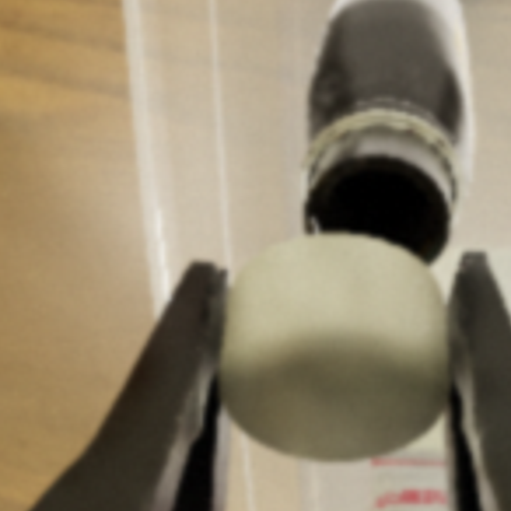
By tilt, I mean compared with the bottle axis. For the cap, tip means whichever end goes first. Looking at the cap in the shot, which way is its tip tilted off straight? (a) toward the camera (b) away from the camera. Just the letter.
a

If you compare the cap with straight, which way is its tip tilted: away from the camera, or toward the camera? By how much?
Toward the camera, 11 degrees

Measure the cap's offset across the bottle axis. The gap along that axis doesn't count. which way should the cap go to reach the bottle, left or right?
right

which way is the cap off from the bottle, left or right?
left

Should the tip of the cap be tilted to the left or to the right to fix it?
The tip should be tilted to the right.

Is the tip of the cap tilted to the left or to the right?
The tip is tilted to the left.
